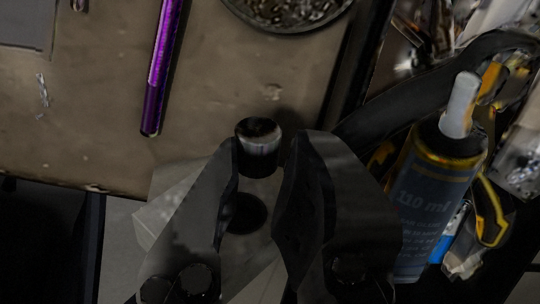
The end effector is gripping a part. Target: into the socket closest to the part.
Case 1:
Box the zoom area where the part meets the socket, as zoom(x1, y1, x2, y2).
zoom(140, 70, 350, 280)
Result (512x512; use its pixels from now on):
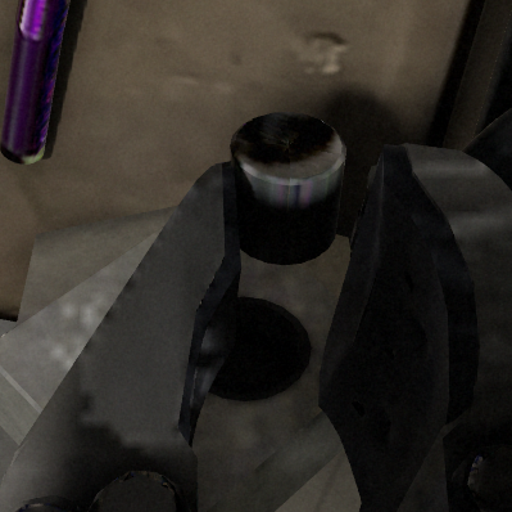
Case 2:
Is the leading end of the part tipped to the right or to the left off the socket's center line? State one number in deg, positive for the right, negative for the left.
0.4
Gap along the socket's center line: 34 mm
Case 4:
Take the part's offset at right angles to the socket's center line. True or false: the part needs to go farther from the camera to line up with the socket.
True
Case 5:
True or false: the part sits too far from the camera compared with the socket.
False
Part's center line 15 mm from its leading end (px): (290, 149)
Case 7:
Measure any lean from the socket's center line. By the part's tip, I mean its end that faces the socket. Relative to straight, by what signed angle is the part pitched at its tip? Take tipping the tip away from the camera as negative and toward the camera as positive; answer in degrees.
+2.5°
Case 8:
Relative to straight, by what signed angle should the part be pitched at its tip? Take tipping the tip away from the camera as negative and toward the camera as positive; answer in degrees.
-2.5°
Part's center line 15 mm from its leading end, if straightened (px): (290, 153)
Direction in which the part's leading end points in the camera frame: [-0.09, 0.69, 0.72]
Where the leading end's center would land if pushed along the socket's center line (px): (266, 365)
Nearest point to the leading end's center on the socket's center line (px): (255, 208)
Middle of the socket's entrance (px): (243, 346)
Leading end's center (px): (282, 229)
